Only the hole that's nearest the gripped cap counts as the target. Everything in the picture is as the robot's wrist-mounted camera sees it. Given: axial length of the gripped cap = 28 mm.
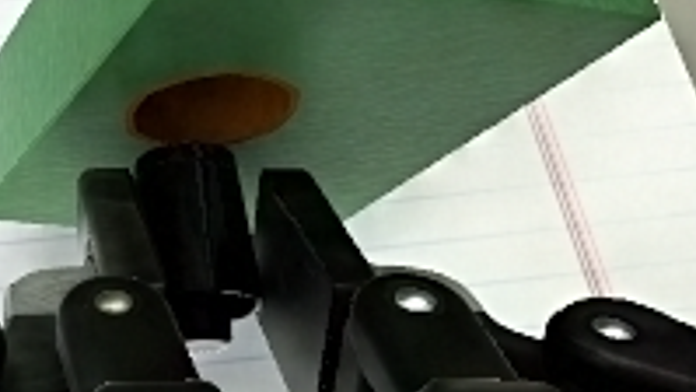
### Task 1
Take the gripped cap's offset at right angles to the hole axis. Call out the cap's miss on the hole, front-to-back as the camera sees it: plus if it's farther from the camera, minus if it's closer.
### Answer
+11.0 mm
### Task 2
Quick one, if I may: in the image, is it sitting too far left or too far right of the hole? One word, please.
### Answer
left
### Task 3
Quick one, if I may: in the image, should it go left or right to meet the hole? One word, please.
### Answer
right
